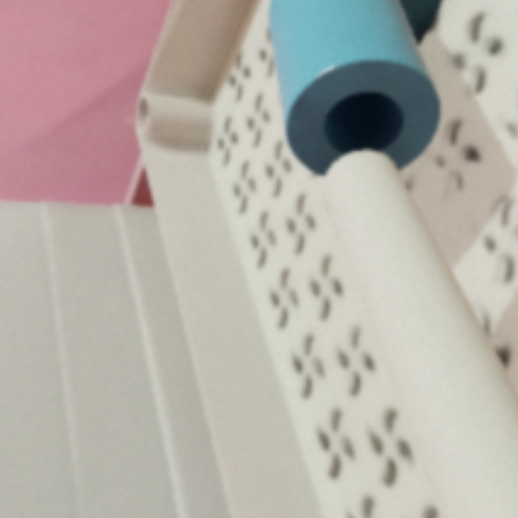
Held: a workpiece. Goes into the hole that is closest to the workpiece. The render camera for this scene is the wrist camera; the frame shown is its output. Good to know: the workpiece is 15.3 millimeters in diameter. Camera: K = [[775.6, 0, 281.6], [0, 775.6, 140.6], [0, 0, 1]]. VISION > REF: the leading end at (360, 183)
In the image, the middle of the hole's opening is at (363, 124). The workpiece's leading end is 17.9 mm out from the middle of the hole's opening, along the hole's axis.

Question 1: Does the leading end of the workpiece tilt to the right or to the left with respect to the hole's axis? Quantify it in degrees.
6° left
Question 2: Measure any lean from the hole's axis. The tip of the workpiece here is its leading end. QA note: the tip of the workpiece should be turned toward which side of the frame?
Right
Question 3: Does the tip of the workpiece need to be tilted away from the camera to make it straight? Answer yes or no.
no
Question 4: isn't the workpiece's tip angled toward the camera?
no
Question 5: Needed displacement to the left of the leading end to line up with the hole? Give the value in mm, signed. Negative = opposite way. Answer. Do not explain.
-3.6
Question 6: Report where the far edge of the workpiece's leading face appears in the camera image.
(369, 213)
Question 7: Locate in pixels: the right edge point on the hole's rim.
(403, 114)
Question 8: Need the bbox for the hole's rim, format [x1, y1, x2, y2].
[323, 92, 403, 155]
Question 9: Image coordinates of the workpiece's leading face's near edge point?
(351, 152)
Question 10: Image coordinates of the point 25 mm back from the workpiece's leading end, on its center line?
(396, 262)
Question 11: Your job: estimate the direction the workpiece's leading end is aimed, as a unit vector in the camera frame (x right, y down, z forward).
[-0.15, -0.49, 0.86]
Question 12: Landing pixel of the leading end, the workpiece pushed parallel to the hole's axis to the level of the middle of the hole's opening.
(346, 127)
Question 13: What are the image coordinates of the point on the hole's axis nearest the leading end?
(379, 181)
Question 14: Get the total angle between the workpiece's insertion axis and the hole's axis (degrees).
11
